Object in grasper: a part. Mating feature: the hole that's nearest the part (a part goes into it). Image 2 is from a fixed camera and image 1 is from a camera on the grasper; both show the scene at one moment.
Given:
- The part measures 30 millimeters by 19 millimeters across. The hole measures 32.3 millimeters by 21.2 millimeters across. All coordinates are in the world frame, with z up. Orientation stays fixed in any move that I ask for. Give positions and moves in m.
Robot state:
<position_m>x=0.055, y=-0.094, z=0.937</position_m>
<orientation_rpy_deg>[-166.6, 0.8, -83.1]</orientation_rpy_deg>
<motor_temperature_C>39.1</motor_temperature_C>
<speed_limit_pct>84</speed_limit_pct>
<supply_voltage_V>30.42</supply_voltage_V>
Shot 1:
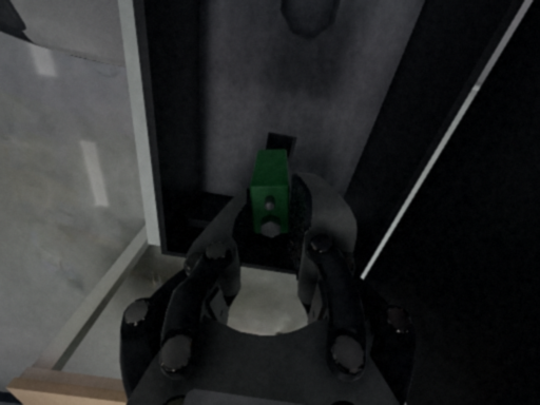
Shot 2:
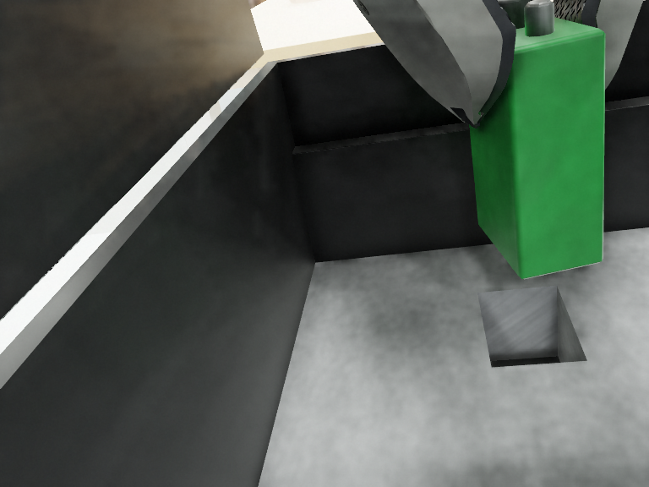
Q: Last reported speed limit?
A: 84%

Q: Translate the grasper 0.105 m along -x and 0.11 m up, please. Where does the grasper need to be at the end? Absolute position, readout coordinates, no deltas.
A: x=-0.050, y=-0.094, z=1.047

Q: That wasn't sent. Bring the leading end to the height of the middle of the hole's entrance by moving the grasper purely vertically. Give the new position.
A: x=0.055, y=-0.094, z=0.916
